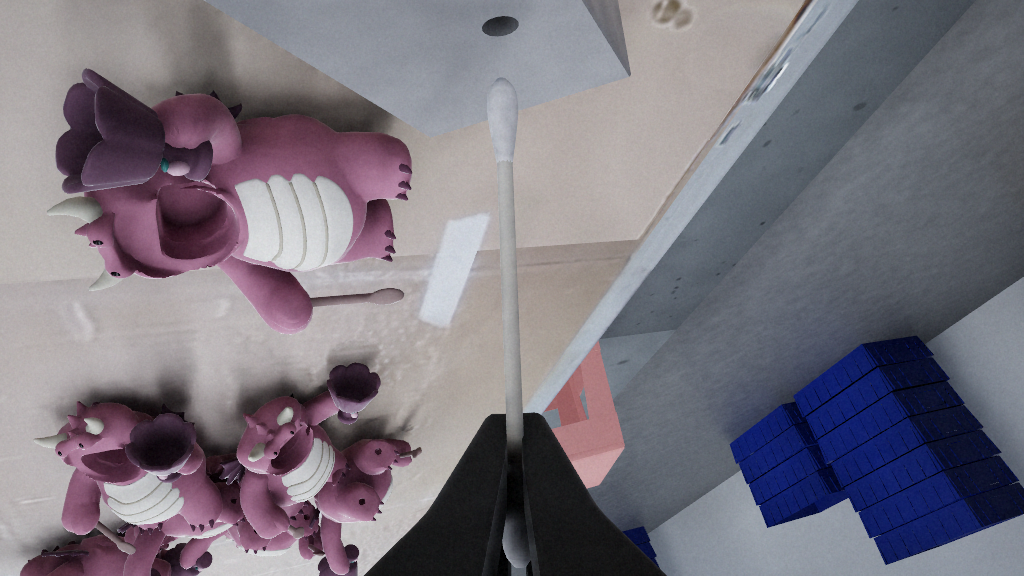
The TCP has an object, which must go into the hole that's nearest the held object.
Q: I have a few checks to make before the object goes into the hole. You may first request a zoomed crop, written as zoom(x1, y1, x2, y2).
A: zoom(320, 0, 700, 380)
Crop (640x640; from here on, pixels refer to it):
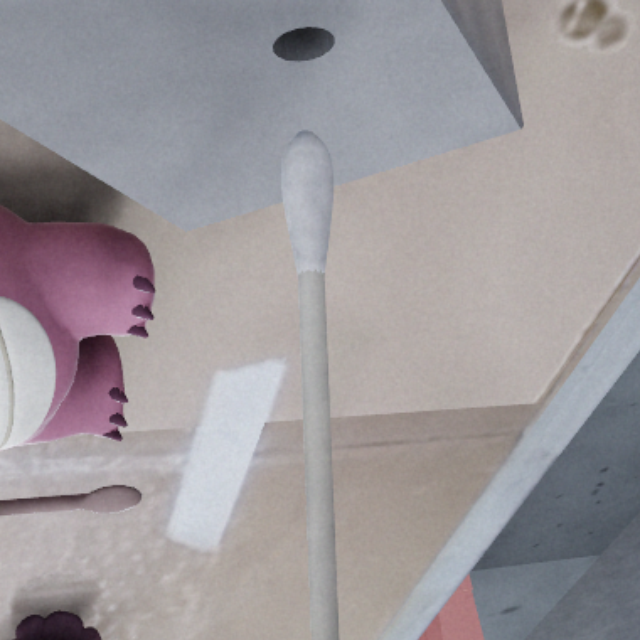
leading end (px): (305, 132)
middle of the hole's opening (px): (303, 44)
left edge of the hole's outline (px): (272, 49)
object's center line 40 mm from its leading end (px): (322, 559)
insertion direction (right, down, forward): [-0.14, -0.98, 0.17]
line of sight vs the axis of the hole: 60.2°
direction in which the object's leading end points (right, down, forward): [-0.04, -0.98, 0.18]
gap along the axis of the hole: 11.6 mm
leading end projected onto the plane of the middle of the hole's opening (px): (289, 19)
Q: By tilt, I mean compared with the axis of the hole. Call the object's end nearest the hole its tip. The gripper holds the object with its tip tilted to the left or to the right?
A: The tip is tilted to the right.
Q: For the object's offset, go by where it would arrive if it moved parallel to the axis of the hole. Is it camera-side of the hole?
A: Yes.
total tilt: 5.5°
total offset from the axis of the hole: 5.0 mm
